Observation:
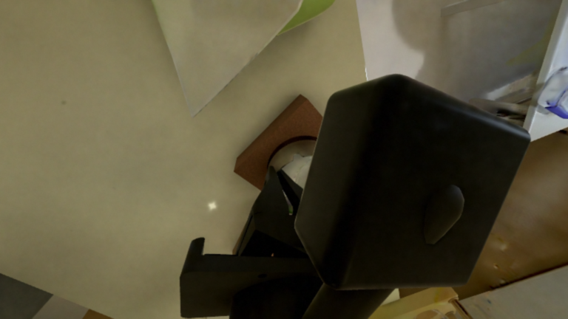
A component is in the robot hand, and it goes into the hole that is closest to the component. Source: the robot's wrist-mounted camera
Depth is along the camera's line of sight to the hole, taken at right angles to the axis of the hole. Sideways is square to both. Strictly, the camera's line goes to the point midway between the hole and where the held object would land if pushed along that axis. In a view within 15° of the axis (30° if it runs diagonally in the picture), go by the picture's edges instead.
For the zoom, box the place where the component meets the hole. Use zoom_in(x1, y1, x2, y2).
zoom_in(240, 90, 360, 210)
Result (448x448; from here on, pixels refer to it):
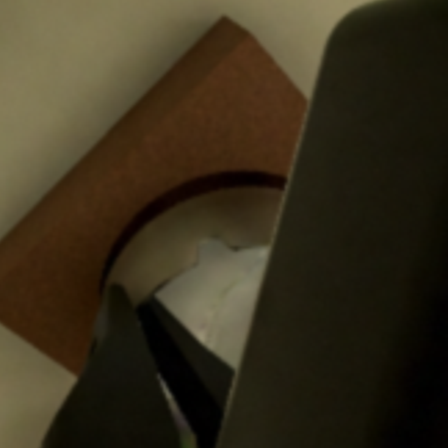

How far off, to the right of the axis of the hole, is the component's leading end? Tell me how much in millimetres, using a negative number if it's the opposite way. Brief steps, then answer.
Leading end at (231, 301), hole at (229, 292)
Gap along the axis ≈ 5.3 mm
Pushed straight in, it lands at (227, 292)
Its miss has a component of 1.6 px to the left
Scale that way ≈ 3.16 px/mm
Offset = 1.6 / 3.16 = 0.5 mm
=> -0.5

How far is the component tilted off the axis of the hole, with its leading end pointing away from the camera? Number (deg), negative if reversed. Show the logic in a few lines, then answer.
Leading end at (231, 301)
10 mm back along its center line: (239, 321)
If it were straight, that would be at (238, 319)
The difference has a component of 2.4 px further from the camera
At about 2.73 px/mm, that's 2.4 / 2.73 = 0.9 mm
Its rear end leans asin(0.9 / 10) = 5° that way, so its leading end points nearer to the camera
=> -5

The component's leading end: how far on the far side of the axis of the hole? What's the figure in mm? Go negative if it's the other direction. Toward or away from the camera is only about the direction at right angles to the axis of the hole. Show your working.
Leading end at (231, 301), hole at (229, 292)
Gap along the axis ≈ 5.3 mm
Pushed straight in, it lands at (227, 292)
Its miss has a component of 0.9 px nearer to the camera
Scale that way ≈ 2.63 px/mm
Offset = 0.9 / 2.63 = 0.3 mm
=> -0.3

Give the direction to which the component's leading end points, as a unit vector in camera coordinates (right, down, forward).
[-0.14, -0.55, 0.83]

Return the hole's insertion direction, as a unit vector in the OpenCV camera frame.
[-0.13, -0.47, 0.87]
